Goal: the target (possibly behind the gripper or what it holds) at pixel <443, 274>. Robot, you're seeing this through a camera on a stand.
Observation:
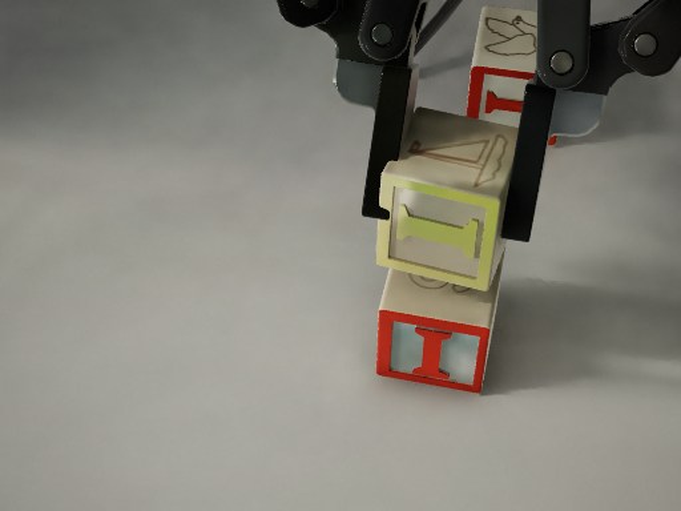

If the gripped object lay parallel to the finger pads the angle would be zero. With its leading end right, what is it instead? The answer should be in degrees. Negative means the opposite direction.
0
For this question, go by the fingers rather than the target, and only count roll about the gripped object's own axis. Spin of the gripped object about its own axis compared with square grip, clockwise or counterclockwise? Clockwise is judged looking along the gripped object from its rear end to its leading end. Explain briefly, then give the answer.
Across its leading end, its midline runs from [391, 229] to [502, 255]
Square in the fingers, that would run from [390, 233] to [503, 251]
So it's rolled about 6° clockwise
Final answer: Clockwise
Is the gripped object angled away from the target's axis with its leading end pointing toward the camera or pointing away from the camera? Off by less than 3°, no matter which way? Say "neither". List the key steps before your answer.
If it were straight, the gripped object would be seen about 42° from end-on
It's seen about 51° from end-on
Its rear end leans 51 - 42 = 9° away from the camera, so its leading end points toward the camera
Final answer: Toward
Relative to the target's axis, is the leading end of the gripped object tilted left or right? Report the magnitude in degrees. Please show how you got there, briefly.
Leading end at [446, 242]
20 mm back along its center line: [453, 180]
If it were straight, that would be at [452, 188]
The difference has a component of 0.8 px right
At about 4.04 px/mm, that's 0.8 / 4.04 = 0.2 mm
Its rear end leans asin(0.2 / 20) = 1° that way, so its leading end points left
Final answer: Left, 1°
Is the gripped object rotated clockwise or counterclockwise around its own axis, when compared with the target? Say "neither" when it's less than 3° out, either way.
Clockwise
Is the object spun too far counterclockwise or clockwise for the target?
Clockwise
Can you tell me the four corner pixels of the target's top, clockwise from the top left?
[399, 223], [507, 241], [491, 329], [377, 309]
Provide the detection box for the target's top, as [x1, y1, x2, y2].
[377, 223, 507, 329]
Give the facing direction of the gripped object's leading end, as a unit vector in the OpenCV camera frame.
[-0.04, 0.76, 0.65]
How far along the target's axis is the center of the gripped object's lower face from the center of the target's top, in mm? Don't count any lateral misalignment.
12.8 mm
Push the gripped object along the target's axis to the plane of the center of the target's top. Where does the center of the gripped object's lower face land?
[443, 274]
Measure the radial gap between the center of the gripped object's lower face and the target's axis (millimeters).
0.3 mm
